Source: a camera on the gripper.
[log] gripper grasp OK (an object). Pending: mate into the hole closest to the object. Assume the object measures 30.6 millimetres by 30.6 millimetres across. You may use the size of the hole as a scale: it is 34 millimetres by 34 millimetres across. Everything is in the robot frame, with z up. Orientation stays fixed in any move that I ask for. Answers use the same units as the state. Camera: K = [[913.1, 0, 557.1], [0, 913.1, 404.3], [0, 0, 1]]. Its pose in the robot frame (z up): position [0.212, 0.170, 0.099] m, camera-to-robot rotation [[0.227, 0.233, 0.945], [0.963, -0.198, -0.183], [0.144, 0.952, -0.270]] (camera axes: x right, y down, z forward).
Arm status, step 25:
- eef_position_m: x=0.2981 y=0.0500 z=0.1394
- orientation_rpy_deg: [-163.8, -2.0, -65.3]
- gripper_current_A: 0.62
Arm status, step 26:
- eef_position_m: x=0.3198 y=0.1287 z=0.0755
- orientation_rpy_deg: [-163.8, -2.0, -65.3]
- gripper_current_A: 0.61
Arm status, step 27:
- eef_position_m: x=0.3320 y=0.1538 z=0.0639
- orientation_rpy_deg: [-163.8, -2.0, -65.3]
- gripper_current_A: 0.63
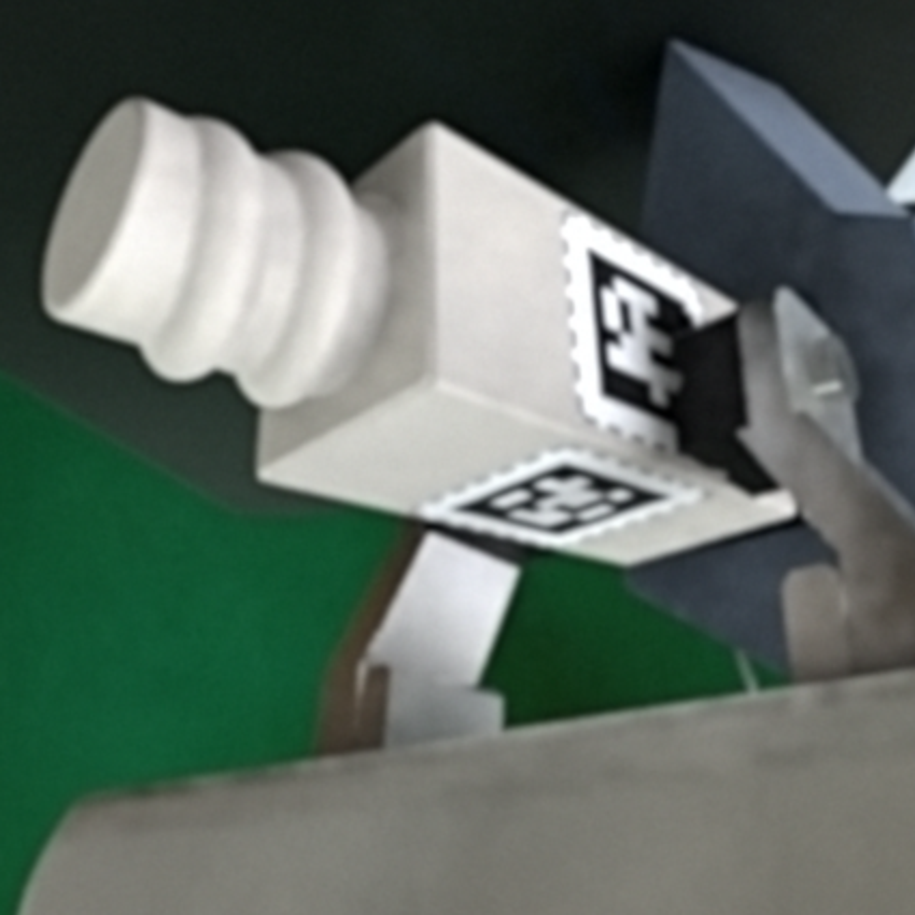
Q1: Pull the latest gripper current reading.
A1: 0.63 A
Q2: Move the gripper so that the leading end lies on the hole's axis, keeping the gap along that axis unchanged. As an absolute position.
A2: x=0.3309 y=0.1552 z=0.0611
